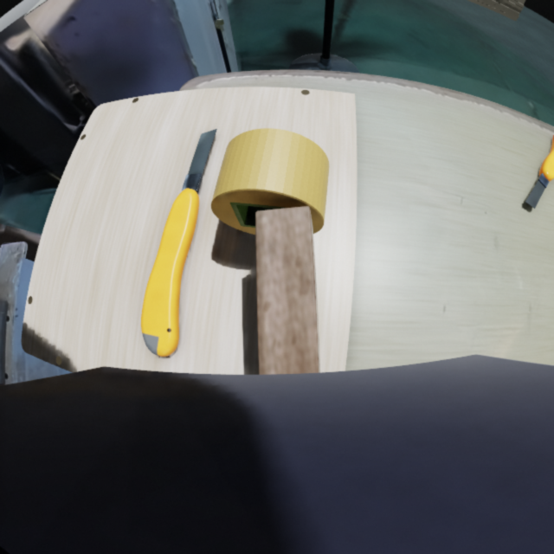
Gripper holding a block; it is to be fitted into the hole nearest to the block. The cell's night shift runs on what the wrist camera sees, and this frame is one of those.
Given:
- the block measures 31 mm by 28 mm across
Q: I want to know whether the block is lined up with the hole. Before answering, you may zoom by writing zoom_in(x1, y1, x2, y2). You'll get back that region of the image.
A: zoom_in(130, 140, 390, 400)
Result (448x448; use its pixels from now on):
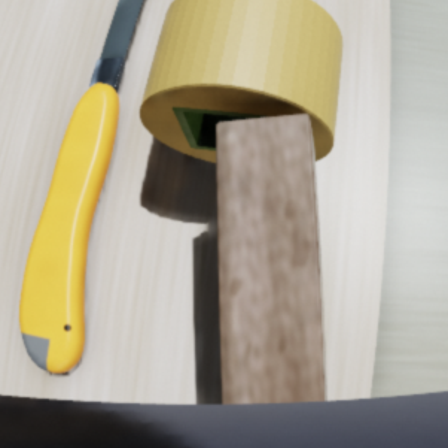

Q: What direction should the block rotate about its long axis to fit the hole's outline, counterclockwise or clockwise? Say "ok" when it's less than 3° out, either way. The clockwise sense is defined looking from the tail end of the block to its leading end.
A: Clockwise

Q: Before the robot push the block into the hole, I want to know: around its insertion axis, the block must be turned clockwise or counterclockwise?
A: Clockwise

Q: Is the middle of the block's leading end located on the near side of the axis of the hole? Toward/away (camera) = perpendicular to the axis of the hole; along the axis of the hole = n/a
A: Yes

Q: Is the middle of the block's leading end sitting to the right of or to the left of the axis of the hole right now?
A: Right

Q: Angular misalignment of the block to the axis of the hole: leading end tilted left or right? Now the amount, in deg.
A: Left, 10°

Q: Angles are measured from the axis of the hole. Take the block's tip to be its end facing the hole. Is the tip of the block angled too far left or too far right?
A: Too far left

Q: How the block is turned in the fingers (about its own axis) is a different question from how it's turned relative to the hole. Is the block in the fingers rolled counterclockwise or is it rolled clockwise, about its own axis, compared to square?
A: Counterclockwise
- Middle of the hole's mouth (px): [235, 134]
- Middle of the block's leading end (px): [267, 132]
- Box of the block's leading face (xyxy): [215, 112, 314, 150]
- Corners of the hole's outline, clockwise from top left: [182, 111], [280, 121], [281, 155], [197, 146]
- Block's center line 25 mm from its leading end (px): [270, 201]
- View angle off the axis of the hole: 67°
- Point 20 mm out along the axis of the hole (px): [226, 182]
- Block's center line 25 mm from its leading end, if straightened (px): [257, 200]
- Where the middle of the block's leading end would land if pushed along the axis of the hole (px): [270, 118]
